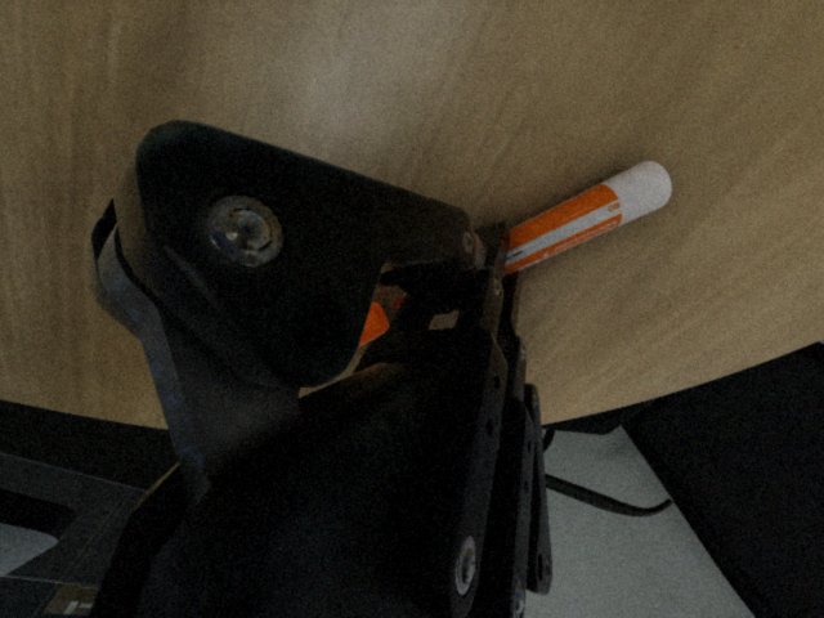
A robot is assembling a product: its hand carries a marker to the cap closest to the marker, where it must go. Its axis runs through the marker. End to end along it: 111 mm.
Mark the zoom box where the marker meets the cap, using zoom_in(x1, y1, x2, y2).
zoom_in(320, 270, 450, 400)
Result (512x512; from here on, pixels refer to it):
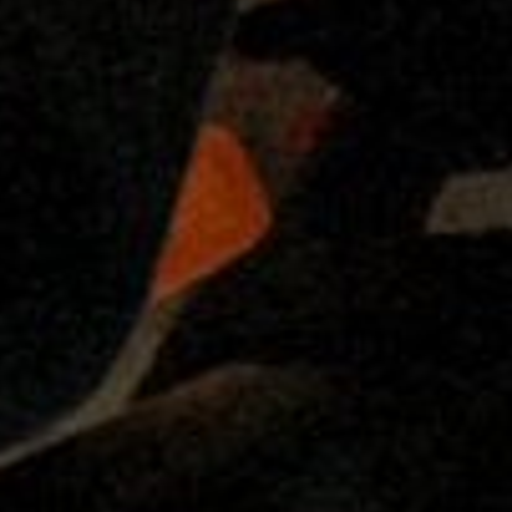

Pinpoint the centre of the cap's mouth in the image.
(239, 180)

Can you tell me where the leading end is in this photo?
(292, 139)

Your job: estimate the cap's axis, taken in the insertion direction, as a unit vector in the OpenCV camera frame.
[-0.89, 0.42, 0.18]

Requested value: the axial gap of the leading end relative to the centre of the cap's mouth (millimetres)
8.7 mm

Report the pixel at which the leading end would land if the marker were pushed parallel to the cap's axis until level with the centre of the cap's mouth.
(228, 170)

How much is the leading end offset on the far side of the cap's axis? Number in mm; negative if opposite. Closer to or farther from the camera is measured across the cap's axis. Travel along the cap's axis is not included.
-2.1

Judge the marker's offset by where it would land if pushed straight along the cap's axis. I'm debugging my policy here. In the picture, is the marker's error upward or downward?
Upward
